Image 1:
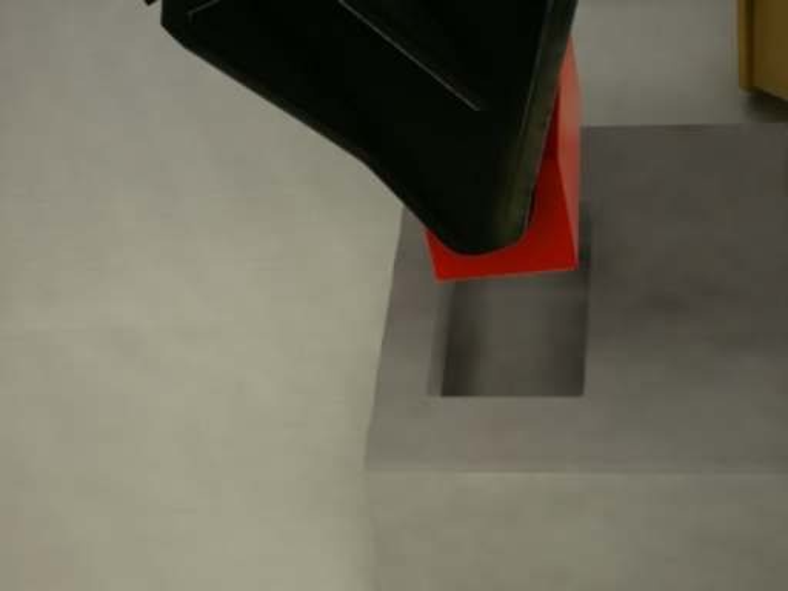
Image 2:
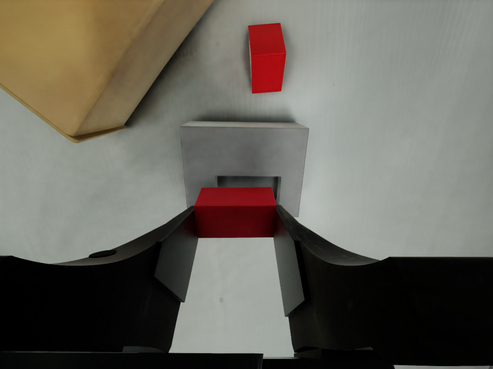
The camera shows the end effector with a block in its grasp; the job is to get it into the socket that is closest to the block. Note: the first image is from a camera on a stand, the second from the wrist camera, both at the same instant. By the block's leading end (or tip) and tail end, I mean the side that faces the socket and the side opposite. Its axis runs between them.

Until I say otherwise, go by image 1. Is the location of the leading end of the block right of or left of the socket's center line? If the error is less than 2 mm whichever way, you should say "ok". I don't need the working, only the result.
ok
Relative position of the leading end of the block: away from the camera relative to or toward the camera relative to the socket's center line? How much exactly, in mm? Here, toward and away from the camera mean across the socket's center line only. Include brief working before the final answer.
Image 1: leading end at (512, 185), socket at (513, 294)
Image 2: leading end at (237, 201), socket at (247, 192)
Let g be the gap along the axis, d the offset away from image 1's camera, and s the offset to the right in image 1
s ≈ 1.5 mm
In image 1 it looks 19.8 mm out along the axis: 0.74 g + 0.67 d = 19.8
In image 2 it looks -8.2 mm across the axis (right is positive): -1.0 d - 0.06 s = -8.2
Solving: g = 19.4 mm, d = 8.1 mm
So: 8.1 mm away
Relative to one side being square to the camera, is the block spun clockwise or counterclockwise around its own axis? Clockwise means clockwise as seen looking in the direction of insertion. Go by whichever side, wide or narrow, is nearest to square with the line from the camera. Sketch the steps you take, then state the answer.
Across its leading end, its midline runs from (445, 192) to (579, 178)
Square to the camera, that would run from (445, 199) to (579, 172)
So it's rolled about 9° clockwise
So: Clockwise
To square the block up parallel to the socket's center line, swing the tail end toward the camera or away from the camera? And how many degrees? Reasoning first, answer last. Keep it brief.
Leading end at (512, 185)
10 mm back along its center line: (503, 142)
If it were straight, that would be at (508, 142)
The difference has a component of 0.4 px away from the camera
At about 3.45 px/mm, that's 0.4 / 3.45 = 0.1 mm
Its tail end leans asin(0.1 / 10) = 1° that way, so its leading end points toward the camera
So: 1° toward
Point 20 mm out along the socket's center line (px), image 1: (505, 212)
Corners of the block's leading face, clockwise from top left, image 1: (453, 109), (581, 95), (578, 270), (436, 283)
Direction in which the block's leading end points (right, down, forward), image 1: [0.19, 0.73, 0.65]
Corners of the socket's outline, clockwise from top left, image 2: (214, 175), (281, 176), (278, 207), (215, 206)
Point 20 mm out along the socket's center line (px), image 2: (248, 203)
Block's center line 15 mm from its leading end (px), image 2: (236, 213)
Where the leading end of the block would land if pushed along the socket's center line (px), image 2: (237, 191)
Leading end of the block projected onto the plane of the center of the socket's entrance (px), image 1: (518, 264)
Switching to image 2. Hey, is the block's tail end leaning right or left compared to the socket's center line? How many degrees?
0°
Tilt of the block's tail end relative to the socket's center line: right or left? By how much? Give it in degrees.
0°
